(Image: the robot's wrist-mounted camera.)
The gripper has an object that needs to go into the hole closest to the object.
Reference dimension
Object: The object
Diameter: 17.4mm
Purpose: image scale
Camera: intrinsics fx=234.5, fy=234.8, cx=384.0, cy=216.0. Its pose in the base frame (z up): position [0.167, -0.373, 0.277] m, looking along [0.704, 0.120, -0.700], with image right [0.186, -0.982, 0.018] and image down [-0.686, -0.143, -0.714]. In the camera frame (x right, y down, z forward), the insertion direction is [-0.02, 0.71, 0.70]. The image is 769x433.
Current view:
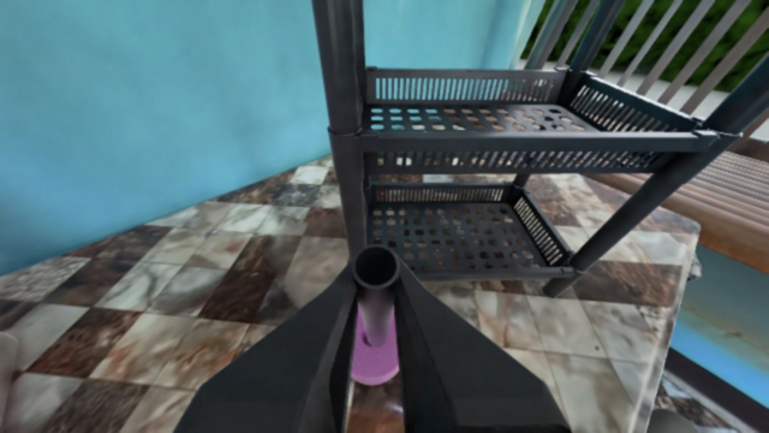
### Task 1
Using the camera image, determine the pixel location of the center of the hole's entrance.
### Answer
[372, 334]
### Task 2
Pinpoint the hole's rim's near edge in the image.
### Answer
[372, 346]
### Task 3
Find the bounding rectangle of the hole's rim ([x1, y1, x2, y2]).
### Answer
[361, 322, 383, 346]
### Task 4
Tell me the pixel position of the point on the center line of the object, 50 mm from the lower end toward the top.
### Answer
[377, 322]
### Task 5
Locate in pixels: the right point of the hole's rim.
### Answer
[383, 333]
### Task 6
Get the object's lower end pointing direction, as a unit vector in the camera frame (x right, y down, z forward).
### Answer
[-0.02, 0.59, 0.81]
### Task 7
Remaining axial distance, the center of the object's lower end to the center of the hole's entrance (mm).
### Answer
Unclear from this far: about 26 to 53 mm. A closer look would help.
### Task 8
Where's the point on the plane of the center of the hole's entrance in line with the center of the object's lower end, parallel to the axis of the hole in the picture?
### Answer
[377, 348]
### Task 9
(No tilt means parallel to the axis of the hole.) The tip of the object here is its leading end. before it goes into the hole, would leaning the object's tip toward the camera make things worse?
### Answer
no
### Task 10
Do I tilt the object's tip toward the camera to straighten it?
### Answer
Yes.
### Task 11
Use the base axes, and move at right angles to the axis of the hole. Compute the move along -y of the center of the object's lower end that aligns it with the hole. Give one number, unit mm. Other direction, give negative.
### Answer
-7.6
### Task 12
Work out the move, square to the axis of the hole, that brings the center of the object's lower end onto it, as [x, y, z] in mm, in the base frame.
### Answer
[11.5, 7.6, 0.0]
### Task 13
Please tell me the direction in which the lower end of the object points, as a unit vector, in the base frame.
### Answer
[0.16, 0.03, -0.99]
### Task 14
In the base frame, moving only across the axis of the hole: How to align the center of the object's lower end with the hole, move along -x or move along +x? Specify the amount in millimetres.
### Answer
+x, 11.5 mm
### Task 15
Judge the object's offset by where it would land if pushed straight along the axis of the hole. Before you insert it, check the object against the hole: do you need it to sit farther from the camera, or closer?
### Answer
Farther
